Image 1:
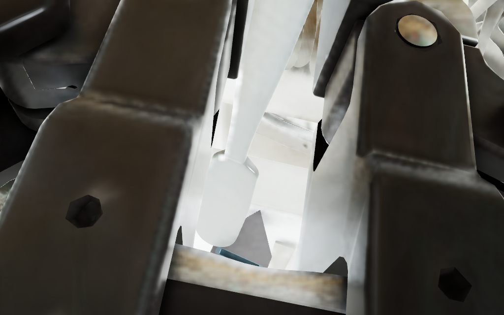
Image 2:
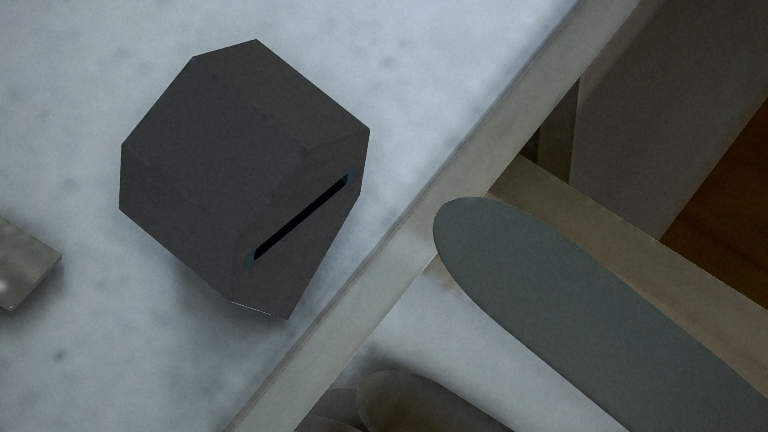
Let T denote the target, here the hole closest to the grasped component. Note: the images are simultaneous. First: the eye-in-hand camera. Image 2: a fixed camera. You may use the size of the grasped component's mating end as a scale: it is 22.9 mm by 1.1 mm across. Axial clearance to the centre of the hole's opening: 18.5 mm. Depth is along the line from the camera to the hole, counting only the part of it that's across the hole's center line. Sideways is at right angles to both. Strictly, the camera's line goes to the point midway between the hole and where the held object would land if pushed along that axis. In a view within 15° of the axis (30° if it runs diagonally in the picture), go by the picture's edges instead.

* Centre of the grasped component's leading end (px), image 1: (211, 244)
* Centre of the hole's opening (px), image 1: (239, 259)
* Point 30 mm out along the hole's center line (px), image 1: (247, 244)
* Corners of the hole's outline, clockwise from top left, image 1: (221, 248), (259, 265), (257, 271), (218, 253)
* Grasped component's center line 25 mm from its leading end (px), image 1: (216, 228)
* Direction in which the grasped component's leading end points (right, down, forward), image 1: [-0.18, 0.49, 0.85]
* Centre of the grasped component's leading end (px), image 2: (442, 206)
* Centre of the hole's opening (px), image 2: (301, 216)
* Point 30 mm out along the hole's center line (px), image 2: (420, 313)
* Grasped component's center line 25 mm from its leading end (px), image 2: (542, 287)
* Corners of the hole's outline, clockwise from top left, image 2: (254, 250), (348, 172), (346, 183), (253, 262)
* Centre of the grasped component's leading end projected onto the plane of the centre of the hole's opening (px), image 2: (369, 148)
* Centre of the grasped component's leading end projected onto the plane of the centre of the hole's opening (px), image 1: (208, 253)
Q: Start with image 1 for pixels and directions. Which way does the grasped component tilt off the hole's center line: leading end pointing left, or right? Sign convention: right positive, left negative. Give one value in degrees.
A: 0
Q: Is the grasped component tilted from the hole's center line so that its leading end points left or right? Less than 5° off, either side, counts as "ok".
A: ok
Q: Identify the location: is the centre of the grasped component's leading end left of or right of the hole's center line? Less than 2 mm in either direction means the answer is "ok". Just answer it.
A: Left
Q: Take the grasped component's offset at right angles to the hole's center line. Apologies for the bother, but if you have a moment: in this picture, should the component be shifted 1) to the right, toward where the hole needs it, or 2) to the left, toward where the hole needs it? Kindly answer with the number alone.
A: 1
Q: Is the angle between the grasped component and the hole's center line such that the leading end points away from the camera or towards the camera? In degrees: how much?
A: 1° towards
